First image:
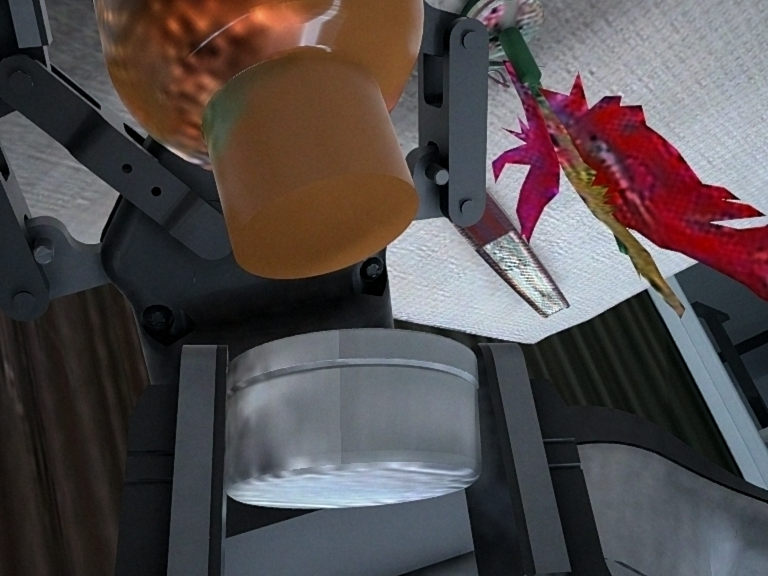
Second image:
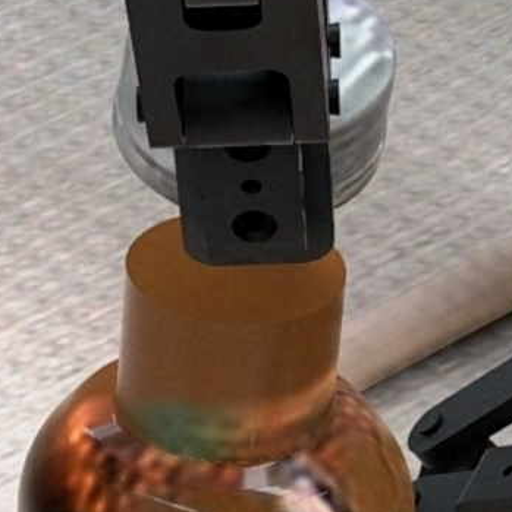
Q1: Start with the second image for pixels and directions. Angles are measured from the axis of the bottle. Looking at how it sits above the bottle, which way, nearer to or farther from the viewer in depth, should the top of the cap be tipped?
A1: Away from the viewer

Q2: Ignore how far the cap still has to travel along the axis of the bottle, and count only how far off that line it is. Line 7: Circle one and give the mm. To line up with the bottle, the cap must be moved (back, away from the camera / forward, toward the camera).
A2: Back, away from the camera, 4.0 mm

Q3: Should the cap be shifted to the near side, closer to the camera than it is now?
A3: No

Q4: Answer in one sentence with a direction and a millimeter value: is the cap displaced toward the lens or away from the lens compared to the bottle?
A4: It is displaced 4.0 mm toward the lens.

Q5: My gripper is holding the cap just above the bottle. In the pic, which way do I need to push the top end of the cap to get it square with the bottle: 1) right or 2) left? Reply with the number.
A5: 2
